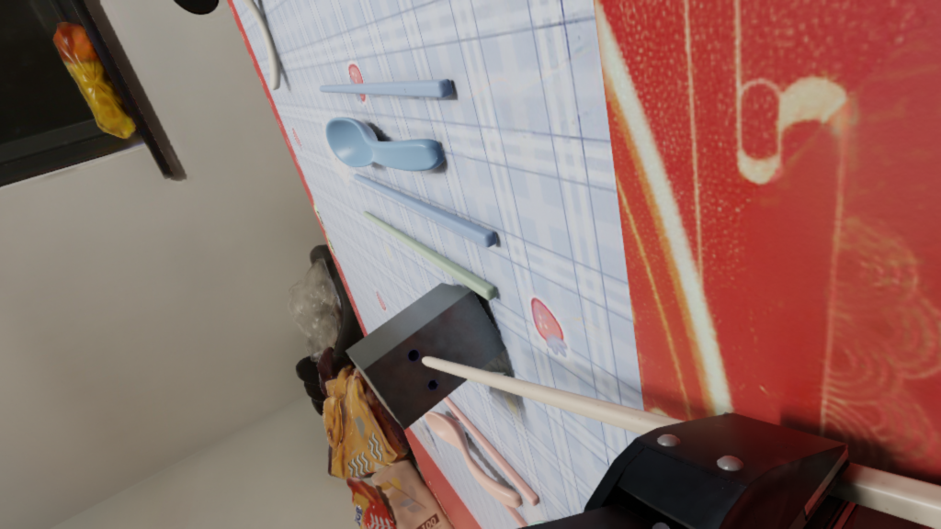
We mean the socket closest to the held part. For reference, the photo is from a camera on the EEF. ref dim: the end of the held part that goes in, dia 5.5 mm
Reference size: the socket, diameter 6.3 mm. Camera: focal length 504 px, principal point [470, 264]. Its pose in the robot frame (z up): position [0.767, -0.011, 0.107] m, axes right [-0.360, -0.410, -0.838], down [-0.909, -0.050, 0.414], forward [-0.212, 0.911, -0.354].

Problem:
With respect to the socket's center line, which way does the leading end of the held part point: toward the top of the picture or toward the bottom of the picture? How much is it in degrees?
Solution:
Down, 3°

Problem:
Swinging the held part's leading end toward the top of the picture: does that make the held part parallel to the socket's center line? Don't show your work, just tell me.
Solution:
Yes

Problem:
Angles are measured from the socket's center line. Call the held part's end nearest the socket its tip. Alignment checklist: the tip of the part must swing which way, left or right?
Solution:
right

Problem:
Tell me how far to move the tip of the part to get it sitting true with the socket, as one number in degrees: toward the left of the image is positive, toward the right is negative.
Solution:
-12°

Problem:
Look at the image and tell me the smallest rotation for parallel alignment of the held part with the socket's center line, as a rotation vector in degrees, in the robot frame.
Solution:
[-12, 0, 2]

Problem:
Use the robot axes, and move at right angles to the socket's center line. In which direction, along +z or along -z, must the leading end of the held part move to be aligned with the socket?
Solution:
-z

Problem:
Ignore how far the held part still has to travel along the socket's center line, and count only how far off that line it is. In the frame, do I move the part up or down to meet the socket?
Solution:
down

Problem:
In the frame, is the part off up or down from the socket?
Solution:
up

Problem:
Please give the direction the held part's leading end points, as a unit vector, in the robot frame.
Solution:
[0.04, 0.98, 0.21]
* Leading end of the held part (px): [423, 359]
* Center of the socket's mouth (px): [413, 355]
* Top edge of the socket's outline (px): [413, 349]
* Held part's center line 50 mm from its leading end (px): [481, 376]
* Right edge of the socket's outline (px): [419, 355]
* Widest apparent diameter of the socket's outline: 12 px
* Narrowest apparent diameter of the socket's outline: 10 px
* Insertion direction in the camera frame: [-0.41, -0.05, 0.91]
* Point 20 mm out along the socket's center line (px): [425, 363]
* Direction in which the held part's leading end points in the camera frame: [-0.59, 0.00, 0.81]
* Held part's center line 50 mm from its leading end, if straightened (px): [460, 385]
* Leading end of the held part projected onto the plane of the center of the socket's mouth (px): [409, 350]
